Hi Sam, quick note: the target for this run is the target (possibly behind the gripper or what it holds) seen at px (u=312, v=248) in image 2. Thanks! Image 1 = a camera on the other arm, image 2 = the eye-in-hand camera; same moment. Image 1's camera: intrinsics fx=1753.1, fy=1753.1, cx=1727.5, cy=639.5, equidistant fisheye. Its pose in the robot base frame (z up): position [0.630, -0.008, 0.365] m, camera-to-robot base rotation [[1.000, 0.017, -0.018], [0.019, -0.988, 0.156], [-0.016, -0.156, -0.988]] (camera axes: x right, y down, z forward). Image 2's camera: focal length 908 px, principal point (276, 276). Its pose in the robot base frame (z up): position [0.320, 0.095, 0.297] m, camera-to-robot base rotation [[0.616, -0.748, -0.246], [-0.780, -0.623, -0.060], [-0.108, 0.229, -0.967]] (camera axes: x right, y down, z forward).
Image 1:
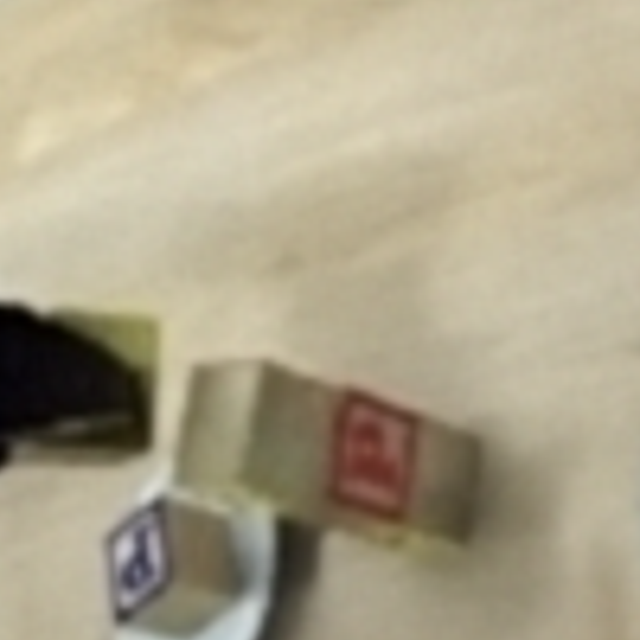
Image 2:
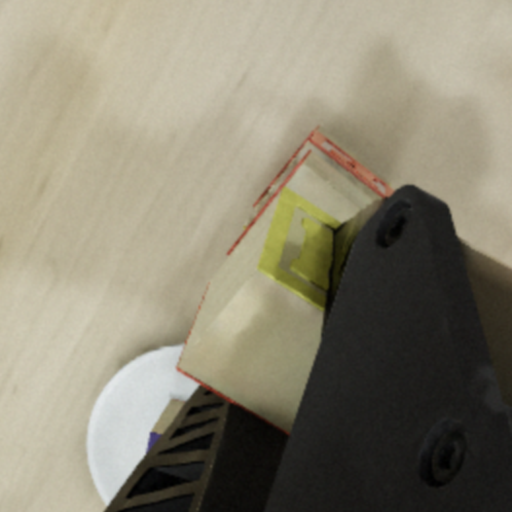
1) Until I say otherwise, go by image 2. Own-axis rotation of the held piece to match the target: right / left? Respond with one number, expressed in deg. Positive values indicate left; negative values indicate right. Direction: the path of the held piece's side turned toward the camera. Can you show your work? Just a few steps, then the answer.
Across its leading end, its midline runs from (244, 235) to (359, 308)
Matched to the target, that would run from (246, 233) to (357, 310)
So it's rolled about 3° left
Final answer: -3
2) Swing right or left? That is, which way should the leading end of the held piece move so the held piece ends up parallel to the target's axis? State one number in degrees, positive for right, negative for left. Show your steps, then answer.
Leading end at (302, 272)
20 mm back along its center line: (288, 331)
If it were straight, that would be at (294, 296)
The difference has a component of 6.5 px left
At about 5.27 px/mm, that's 6.5 / 5.27 = 1.2 mm
Its back end leans asin(1.2 / 20) = 3° that way, so its leading end points right
Final answer: -3
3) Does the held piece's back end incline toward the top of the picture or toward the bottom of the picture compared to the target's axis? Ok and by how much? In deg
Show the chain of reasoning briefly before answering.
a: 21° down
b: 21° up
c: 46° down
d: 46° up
Leading end at (302, 272)
20 mm back along its center line: (288, 331)
If it were straight, that would be at (294, 296)
The difference has a component of 37.0 px toward the bottom of the picture
At about 5.1 px/mm, that's 37.0 / 5.1 = 7.3 mm
Its back end leans asin(7.3 / 20) = 21° that way, so its leading end points toward the top of the picture
Final answer: a
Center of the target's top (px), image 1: (213, 423)
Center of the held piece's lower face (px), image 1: (138, 394)
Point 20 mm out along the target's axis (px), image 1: (154, 401)
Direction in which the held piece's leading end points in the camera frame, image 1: [0.34, -0.02, 0.94]
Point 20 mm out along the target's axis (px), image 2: (305, 267)
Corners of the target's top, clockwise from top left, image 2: (300, 159), (402, 241), (323, 333), (224, 255)
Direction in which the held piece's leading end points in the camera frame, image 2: [0.16, -0.56, 0.81]
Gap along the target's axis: 25.3 mm
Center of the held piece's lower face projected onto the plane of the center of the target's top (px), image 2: (311, 248)
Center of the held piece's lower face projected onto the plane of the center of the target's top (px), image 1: (213, 423)
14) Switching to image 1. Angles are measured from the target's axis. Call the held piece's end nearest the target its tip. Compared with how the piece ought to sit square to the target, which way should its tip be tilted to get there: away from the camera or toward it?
Away from the camera
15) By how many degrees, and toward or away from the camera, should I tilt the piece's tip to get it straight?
16 degrees, away from the camera.
